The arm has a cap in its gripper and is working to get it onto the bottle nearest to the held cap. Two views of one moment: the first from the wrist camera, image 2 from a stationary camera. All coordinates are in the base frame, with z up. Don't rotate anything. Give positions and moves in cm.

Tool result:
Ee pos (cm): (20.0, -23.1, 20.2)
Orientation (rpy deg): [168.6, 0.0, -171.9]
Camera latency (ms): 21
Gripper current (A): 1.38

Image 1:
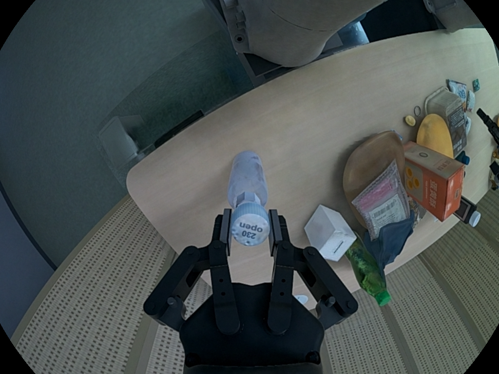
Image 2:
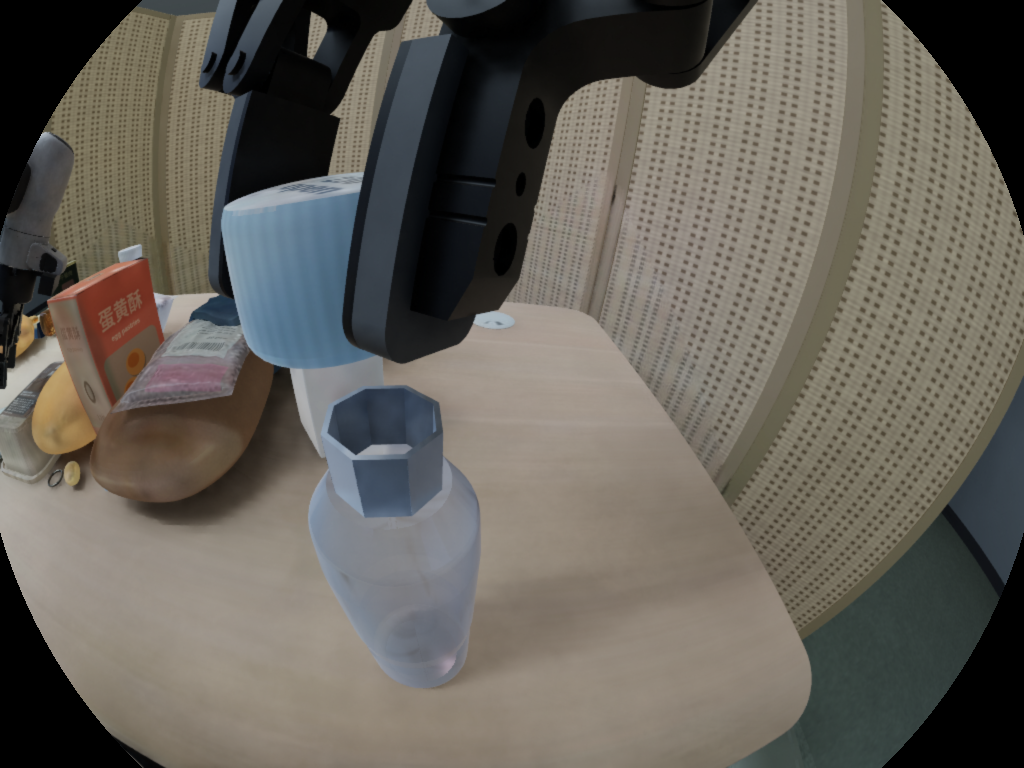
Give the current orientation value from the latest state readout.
[168.6, 0.0, -171.9]
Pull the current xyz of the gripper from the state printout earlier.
(20.0, -23.1, 20.2)
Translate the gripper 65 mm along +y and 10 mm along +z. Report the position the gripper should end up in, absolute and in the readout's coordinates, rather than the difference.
(20.0, -16.6, 21.2)
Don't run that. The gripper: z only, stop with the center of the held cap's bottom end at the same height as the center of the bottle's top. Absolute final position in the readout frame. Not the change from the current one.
(20.0, -23.1, 17.5)
